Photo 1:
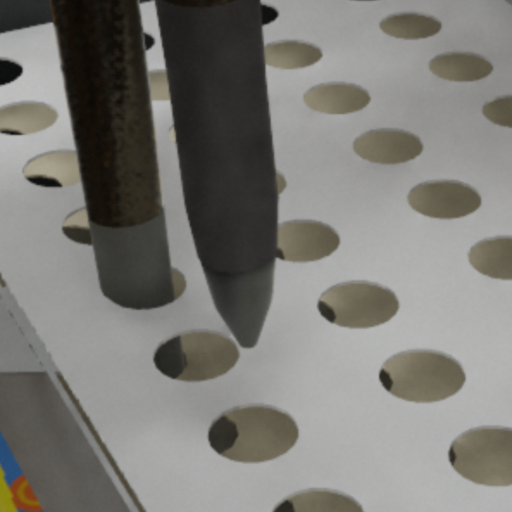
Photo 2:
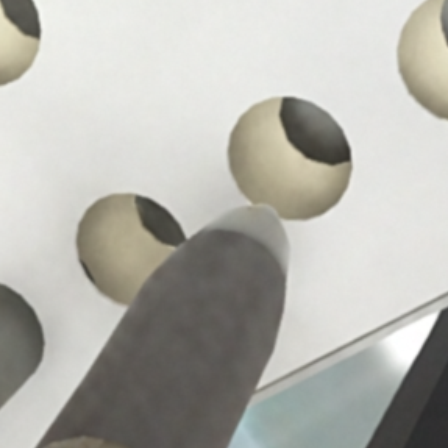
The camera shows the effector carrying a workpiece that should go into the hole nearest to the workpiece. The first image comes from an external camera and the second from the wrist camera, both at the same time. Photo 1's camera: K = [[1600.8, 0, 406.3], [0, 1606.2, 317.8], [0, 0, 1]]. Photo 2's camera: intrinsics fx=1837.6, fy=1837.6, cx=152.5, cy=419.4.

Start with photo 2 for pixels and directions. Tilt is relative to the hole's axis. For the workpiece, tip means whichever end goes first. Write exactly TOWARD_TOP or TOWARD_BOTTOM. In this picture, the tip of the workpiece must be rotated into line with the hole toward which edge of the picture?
TOWARD_BOTTOM

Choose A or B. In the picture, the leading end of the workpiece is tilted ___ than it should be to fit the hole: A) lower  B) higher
B

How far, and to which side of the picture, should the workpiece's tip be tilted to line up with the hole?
5° to the right

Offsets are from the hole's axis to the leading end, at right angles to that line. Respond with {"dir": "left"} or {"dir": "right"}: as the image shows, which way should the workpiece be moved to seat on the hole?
{"dir": "left"}
